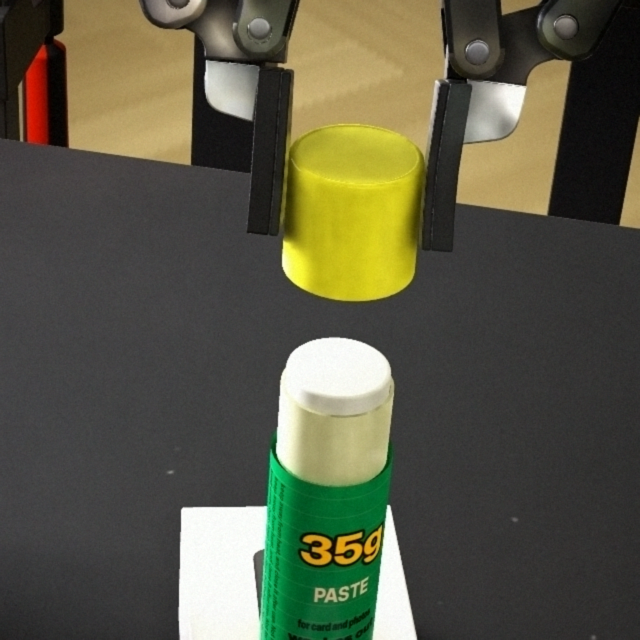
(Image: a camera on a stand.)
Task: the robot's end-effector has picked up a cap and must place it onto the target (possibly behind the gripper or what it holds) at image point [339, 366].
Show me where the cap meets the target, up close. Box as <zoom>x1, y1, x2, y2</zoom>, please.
<zoom>130, 70, 490, 430</zoom>
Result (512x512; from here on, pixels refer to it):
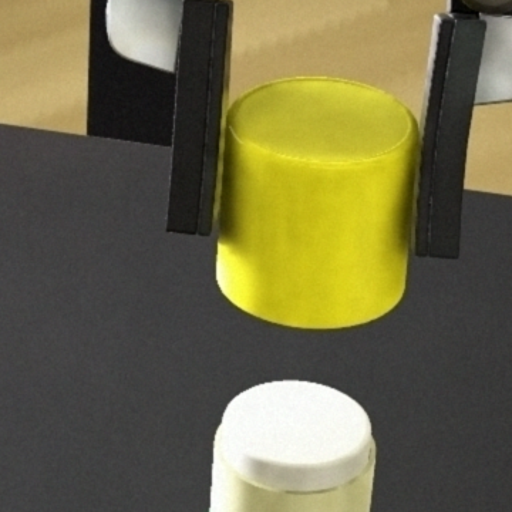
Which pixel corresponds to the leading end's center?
x=310, y=278
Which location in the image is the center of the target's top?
x=297, y=421
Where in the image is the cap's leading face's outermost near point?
x=306, y=329
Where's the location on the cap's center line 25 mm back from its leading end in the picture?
x=321, y=141
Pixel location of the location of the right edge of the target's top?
x=372, y=427
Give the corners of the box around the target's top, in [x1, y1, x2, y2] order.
[222, 378, 372, 466]
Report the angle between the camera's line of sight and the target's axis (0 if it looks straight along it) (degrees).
54°
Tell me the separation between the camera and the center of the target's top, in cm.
42.9 cm
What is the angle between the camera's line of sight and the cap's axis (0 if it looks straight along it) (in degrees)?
59°
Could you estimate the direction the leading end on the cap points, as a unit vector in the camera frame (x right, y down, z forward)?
[-0.06, 0.84, 0.54]
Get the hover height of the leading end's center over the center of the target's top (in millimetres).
27 mm
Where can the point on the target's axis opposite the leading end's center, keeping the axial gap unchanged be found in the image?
x=309, y=284
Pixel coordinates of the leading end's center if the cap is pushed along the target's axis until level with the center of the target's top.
x=298, y=415
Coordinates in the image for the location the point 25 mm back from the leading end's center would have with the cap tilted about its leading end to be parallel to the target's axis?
x=322, y=143
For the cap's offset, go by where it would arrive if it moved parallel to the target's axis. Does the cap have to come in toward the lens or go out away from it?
in
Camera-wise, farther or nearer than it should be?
Farther
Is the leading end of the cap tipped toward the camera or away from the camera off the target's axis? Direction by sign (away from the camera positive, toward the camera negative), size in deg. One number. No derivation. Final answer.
-1
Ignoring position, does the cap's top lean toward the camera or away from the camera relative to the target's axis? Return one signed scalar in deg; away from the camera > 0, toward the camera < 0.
+1
